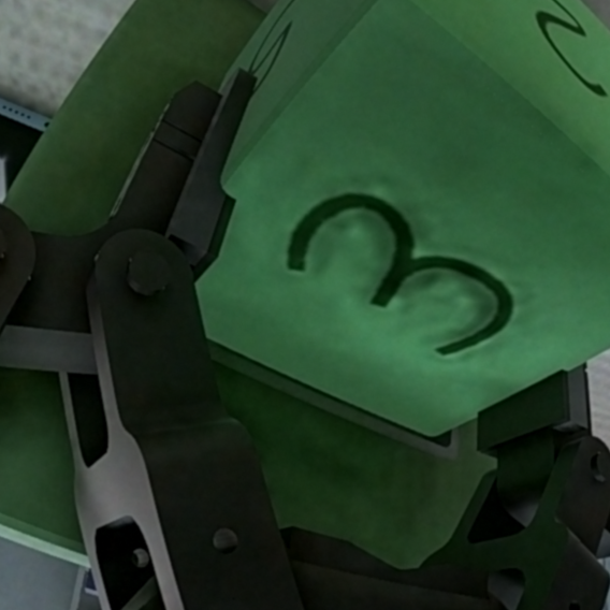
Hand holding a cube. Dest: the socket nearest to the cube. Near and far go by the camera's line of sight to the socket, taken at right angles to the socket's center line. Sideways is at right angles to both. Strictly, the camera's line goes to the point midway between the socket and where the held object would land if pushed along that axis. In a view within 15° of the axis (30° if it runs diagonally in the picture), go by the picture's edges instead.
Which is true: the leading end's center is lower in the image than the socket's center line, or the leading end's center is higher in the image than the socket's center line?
Higher
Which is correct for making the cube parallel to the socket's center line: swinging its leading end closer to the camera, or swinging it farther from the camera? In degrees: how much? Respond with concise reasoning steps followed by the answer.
If it were straight, the cube would be seen about 47° from end-on
It's seen about 49° from end-on
Its tail end leans 49 - 47 = 2° farther from the camera, so its leading end points closer to the camera
Answer: Farther, 2 degrees
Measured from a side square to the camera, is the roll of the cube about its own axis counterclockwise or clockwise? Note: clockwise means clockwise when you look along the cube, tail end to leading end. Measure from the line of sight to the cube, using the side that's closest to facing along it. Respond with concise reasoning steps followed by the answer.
Across its leading end, its midline runs from (184, 172) to (433, 315)
Square to the camera, that would run from (223, 130) to (417, 369)
So it's rolled about 30° counterclockwise
Answer: Counterclockwise
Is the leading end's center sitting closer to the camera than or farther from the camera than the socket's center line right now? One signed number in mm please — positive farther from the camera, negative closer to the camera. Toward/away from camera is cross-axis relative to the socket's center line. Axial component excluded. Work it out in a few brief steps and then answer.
Leading end at (319, 250), socket at (348, 263)
Gap along the axis ≈ 2.8 mm
Pushed straight in, it lands at (312, 256)
Its miss has a component of 25.5 px closer to the camera
Scale that way ≈ 2.92 px/mm
Offset = 25.5 / 2.92 = 8.7 mm
Answer: -8.7
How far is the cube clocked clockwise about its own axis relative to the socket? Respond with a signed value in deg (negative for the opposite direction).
0
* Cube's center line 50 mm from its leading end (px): (484, 119)
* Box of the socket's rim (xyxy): [172, 87, 456, 450]
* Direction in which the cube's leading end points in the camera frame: [-0.66, 0.46, 0.60]
